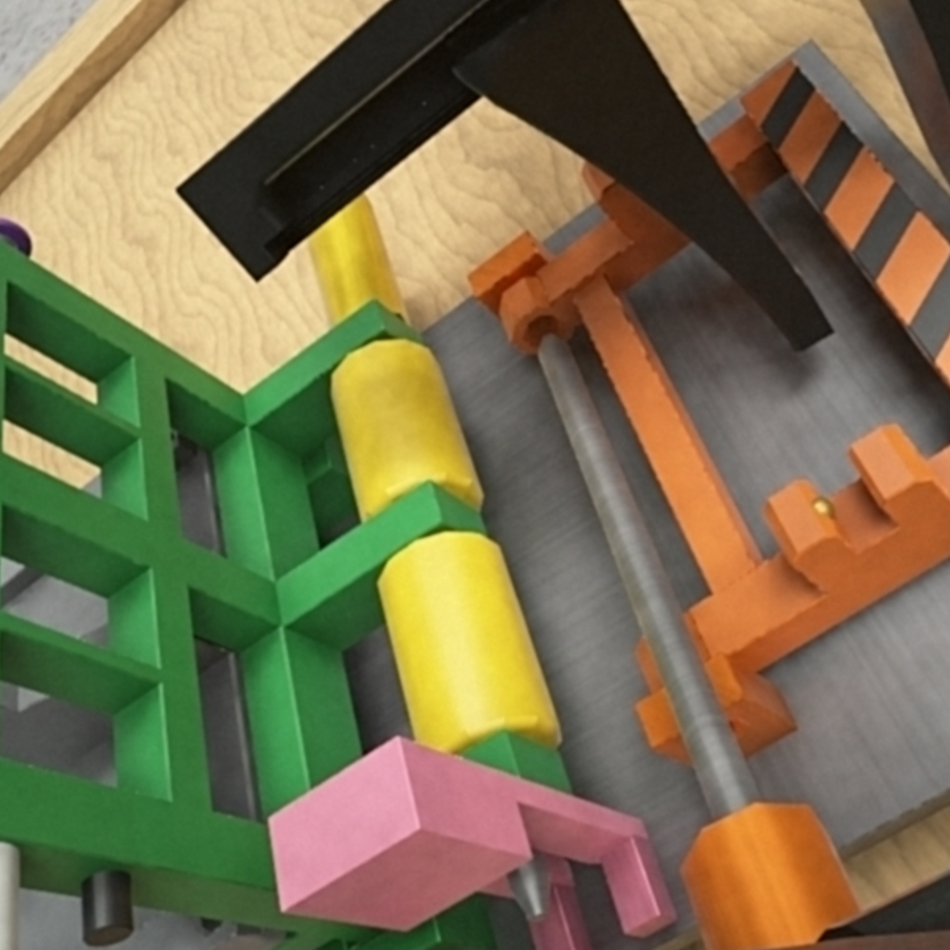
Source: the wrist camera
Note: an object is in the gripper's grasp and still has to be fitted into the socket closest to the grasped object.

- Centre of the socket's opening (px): (543, 330)
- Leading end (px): (548, 339)
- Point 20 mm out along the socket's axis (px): (574, 401)
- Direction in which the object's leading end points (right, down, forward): [-0.19, -0.54, 0.82]
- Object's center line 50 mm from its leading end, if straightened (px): (637, 540)
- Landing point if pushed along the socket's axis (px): (541, 322)
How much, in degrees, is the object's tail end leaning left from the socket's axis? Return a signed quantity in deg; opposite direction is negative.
1
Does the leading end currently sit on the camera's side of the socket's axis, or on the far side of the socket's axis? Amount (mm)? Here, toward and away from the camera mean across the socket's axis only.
Camera's side, 2.3 mm
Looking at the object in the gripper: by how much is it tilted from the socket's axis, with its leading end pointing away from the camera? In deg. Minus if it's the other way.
15
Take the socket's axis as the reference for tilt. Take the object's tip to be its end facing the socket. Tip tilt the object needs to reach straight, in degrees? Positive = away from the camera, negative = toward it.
-15°
